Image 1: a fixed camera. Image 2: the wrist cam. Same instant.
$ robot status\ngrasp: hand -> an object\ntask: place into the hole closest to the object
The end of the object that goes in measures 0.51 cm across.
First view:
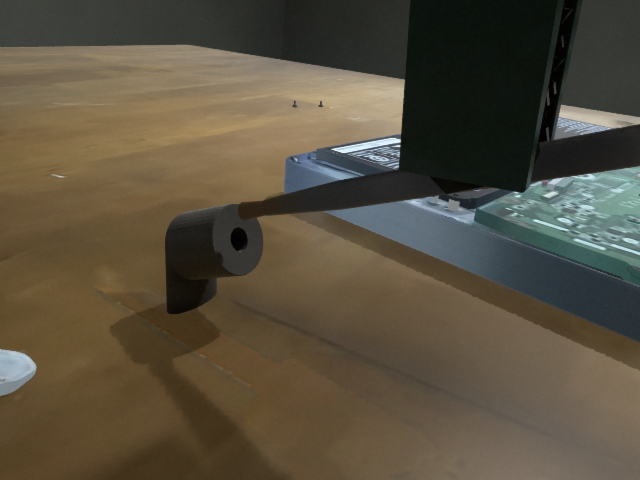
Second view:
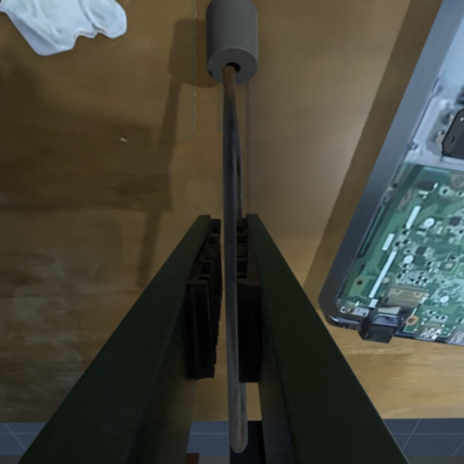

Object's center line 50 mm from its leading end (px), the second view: (231, 205)
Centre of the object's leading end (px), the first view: (244, 211)
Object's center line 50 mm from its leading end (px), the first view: (411, 183)

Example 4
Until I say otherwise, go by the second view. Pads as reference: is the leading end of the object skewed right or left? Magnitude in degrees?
Left, 0.3 degrees
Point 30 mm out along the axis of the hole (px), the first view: (324, 227)
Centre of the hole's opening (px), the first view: (239, 239)
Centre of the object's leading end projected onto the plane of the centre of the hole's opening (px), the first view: (227, 214)
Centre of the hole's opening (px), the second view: (232, 68)
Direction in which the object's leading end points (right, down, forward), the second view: [-0.03, -1.00, -0.02]

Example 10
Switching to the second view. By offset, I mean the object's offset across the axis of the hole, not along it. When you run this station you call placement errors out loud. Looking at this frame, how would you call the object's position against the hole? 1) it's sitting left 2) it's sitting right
1
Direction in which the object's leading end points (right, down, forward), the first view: [-0.81, 0.09, 0.57]

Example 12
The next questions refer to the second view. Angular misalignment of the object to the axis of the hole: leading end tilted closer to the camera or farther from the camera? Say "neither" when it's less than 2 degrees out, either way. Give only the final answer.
neither
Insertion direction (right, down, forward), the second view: [-0.02, -1.00, -0.01]

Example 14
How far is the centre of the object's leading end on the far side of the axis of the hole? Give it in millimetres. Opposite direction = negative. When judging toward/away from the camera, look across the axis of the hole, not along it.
-7.8

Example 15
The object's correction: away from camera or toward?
Away from the camera.

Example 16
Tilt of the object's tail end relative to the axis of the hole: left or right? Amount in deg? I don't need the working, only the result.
Right, 0.6 degrees
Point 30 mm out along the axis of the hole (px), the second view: (233, 142)
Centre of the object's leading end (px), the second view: (228, 70)
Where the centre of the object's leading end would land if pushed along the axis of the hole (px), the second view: (227, 53)

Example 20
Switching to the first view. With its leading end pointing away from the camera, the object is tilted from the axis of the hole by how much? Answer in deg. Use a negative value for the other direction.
-0.7

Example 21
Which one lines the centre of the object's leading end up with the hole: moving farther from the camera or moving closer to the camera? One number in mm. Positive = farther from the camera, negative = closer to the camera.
+2.9
